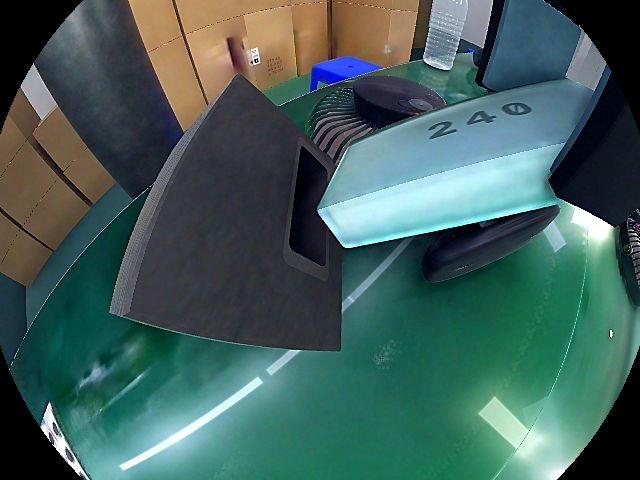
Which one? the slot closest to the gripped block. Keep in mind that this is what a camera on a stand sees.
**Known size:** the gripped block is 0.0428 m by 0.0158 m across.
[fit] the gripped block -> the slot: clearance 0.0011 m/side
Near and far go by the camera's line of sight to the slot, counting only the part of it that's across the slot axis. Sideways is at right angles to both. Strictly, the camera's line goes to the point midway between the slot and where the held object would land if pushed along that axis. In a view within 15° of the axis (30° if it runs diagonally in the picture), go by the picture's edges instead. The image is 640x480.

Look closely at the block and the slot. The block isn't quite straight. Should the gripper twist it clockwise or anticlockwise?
anticlockwise
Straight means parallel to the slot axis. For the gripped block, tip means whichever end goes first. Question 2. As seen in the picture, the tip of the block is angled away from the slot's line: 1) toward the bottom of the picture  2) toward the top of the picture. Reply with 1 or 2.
2
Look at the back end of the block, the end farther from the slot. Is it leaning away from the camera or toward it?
Toward it
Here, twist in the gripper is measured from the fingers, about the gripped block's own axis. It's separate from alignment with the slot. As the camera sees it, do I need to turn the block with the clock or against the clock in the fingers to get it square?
against
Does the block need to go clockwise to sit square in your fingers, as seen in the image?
No
